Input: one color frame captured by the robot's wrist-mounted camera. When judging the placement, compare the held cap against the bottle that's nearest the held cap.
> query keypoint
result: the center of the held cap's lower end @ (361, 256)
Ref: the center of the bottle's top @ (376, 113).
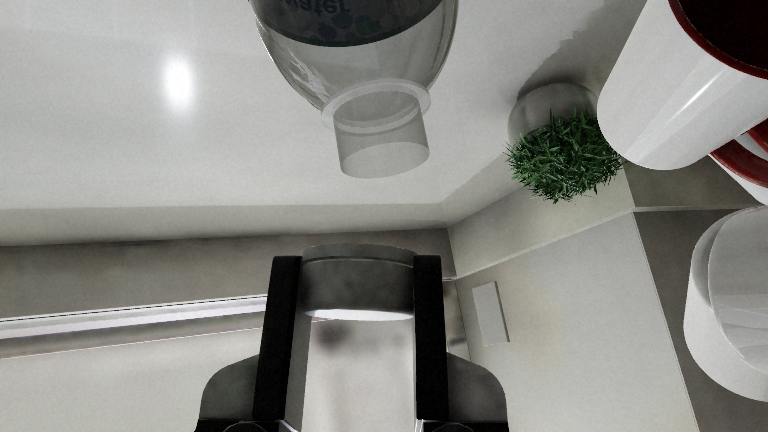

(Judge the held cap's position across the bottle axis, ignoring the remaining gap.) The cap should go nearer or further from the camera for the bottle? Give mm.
Further, 7.1 mm.

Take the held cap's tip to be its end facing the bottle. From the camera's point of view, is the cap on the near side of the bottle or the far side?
The near side.

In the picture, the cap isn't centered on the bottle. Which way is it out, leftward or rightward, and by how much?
Leftward, 10.5 mm

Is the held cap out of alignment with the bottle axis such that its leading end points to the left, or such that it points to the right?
right
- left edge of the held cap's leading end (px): (301, 254)
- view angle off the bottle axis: 64 degrees
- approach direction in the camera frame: [-0.16, -0.95, 0.27]
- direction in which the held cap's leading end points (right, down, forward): [0.03, -0.96, 0.27]
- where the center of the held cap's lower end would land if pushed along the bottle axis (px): (338, 108)
